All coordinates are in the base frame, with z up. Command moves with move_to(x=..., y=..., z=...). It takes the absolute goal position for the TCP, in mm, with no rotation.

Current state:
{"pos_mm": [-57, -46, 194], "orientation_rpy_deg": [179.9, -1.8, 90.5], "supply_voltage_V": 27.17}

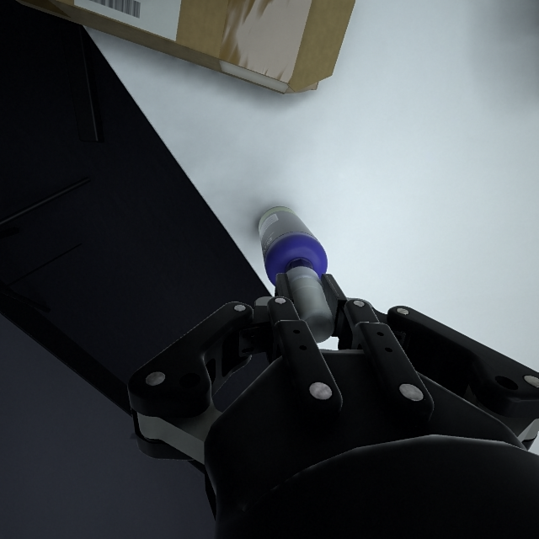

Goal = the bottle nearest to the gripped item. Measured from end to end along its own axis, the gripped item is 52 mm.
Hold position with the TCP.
move_to(x=-57, y=-46, z=194)
